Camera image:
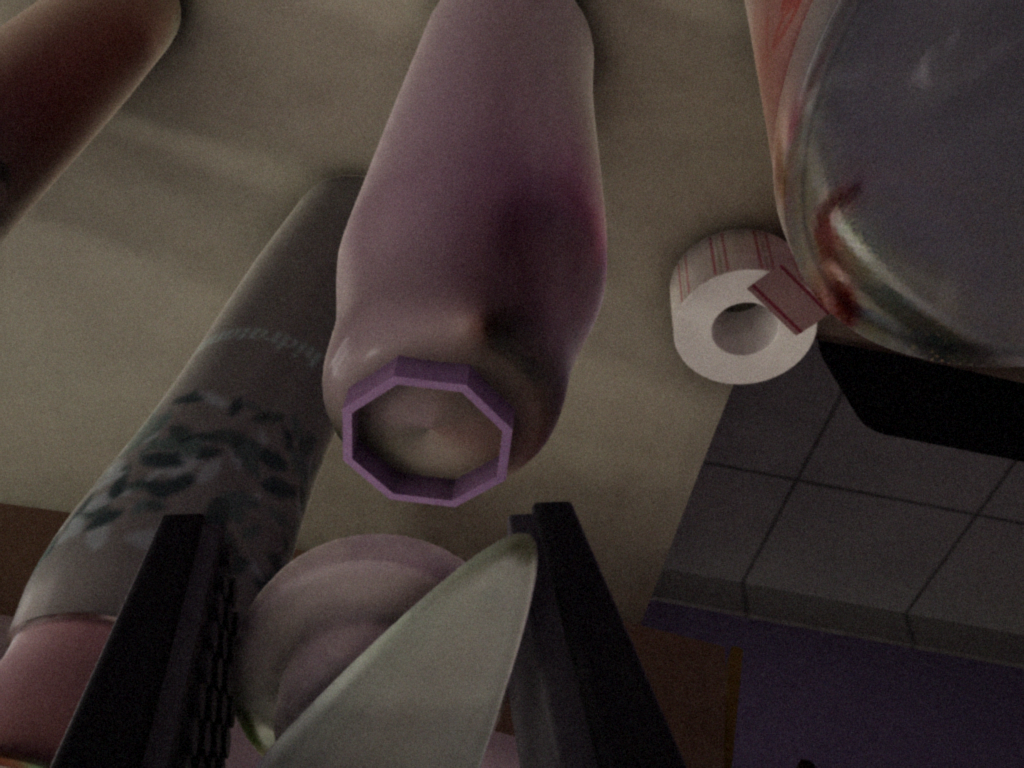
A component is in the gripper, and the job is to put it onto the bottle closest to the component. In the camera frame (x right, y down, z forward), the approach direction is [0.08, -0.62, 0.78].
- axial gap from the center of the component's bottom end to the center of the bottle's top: 35.5 mm
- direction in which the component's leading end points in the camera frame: [-0.09, -0.29, 0.95]
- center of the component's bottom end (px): (379, 649)
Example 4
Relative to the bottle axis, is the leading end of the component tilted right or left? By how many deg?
4 degrees left
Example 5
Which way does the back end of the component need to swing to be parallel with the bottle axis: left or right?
left
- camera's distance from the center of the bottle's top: 14.2 cm
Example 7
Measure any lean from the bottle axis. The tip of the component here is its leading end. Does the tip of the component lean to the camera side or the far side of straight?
It leans to the far side, by 24°.
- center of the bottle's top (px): (426, 446)
